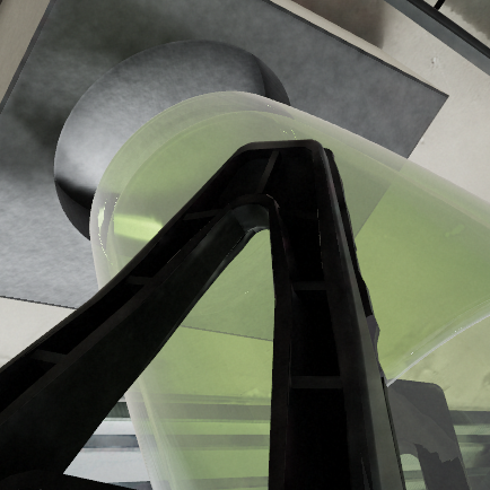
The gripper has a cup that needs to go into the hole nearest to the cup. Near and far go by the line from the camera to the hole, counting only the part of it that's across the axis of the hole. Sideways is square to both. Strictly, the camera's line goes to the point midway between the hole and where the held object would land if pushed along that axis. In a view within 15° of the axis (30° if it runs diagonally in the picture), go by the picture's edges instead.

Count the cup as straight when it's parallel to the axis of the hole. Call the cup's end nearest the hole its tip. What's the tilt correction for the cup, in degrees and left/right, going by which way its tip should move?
5° right

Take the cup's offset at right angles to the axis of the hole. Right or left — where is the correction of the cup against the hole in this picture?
Right

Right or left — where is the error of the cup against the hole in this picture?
Left
